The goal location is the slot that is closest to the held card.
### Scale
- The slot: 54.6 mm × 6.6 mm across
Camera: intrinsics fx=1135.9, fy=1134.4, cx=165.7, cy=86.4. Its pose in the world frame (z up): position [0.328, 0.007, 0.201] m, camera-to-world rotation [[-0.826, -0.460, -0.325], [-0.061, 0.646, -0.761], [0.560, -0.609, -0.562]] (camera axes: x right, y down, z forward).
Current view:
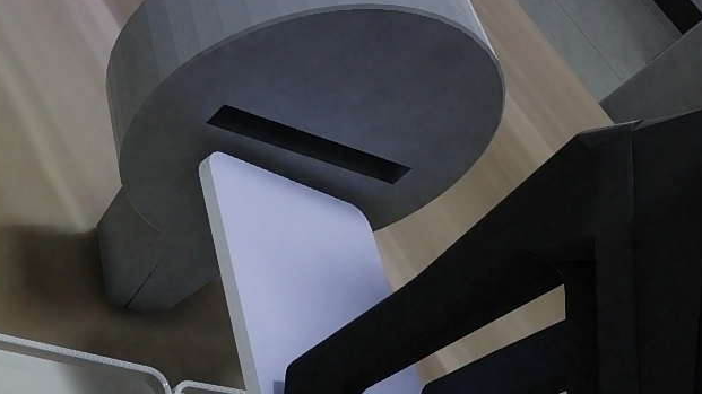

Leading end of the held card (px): [284, 183]
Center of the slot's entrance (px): [314, 146]
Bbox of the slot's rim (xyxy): [205, 104, 412, 184]
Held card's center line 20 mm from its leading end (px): [306, 262]
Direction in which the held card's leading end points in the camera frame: [-0.16, -0.77, 0.62]
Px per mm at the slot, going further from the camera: 2.7
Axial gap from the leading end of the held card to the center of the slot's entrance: 3.6 mm
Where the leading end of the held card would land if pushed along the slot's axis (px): [281, 170]

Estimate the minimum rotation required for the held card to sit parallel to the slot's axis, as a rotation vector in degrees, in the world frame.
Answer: [2, 0, -1]

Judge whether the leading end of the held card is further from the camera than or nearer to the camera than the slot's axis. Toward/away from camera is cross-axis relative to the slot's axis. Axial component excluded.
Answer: Further

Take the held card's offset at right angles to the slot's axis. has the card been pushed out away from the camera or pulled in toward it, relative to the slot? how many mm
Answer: pushed out away from the camera, 5.2 mm

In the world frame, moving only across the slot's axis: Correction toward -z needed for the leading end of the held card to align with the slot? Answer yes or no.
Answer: No

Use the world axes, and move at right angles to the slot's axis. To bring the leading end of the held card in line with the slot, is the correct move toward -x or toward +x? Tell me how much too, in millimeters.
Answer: 1.5 mm -x

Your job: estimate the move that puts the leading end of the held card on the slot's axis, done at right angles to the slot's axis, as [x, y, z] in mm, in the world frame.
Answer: [-1.5, -0.4, 9.7]

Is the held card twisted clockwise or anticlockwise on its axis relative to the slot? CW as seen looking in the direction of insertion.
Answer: Clockwise

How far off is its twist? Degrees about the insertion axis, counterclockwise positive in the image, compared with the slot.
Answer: -6

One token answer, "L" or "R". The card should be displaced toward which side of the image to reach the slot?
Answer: R

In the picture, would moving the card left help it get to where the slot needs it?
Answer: No

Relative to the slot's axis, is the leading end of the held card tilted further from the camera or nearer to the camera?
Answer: Nearer

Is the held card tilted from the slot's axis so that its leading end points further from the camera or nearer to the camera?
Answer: Nearer

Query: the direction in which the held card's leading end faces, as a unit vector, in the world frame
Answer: [0.28, -0.96, 0.03]
